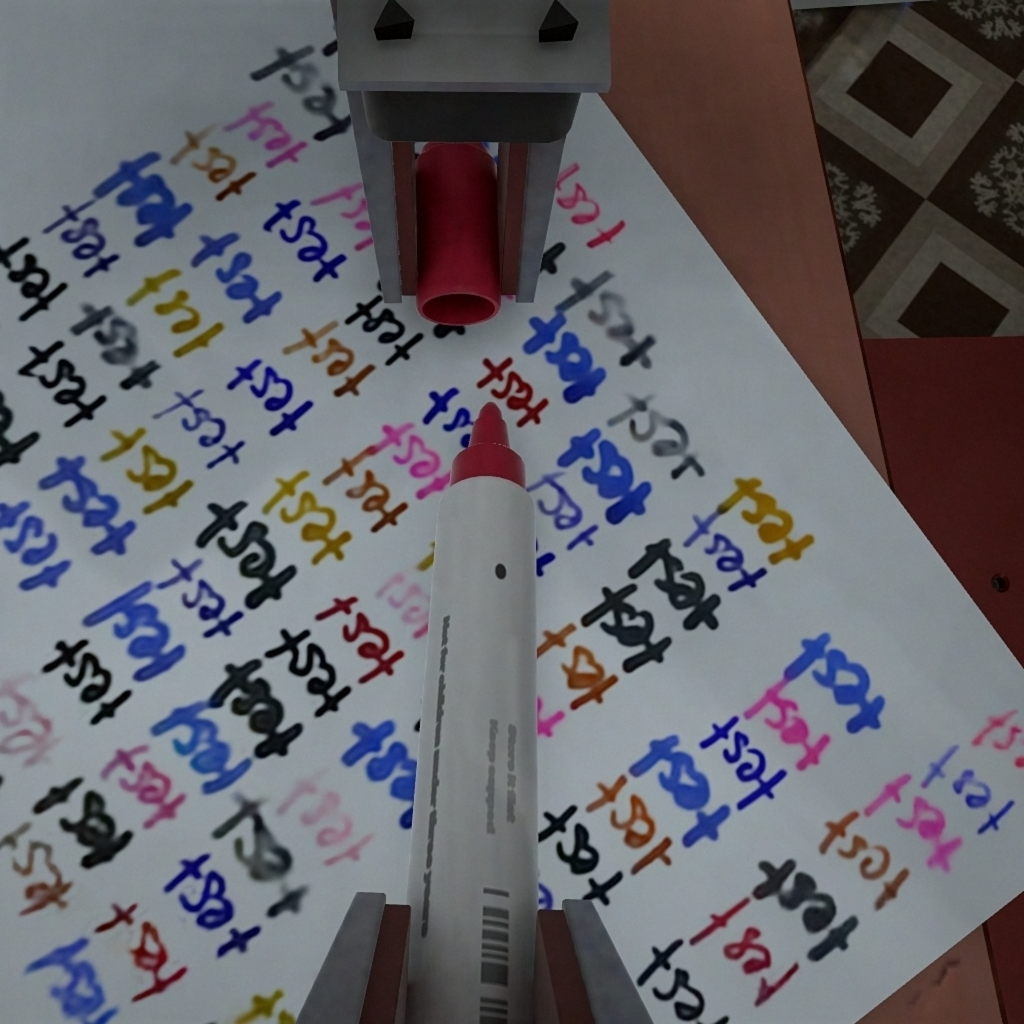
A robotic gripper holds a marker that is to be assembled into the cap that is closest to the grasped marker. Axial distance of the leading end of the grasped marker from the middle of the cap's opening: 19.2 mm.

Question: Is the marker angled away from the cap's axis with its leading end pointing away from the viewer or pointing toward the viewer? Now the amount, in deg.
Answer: away, 30°
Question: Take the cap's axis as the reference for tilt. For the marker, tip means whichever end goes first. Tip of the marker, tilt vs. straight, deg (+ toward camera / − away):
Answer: -30°
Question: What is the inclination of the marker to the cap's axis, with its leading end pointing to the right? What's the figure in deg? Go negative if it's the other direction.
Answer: +3
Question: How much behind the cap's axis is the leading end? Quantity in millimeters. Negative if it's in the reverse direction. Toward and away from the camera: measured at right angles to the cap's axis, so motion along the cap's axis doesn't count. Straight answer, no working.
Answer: -0.4
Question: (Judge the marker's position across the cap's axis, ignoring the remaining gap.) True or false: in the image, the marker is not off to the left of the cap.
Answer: True
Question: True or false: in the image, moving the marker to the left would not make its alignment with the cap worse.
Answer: True
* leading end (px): (490, 403)
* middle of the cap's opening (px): (458, 309)
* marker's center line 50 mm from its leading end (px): (482, 619)
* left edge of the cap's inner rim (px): (422, 310)
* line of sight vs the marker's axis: 41°
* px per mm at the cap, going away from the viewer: 2.2
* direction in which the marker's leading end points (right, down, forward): [0.01, -0.74, 0.67]
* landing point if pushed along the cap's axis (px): (487, 308)
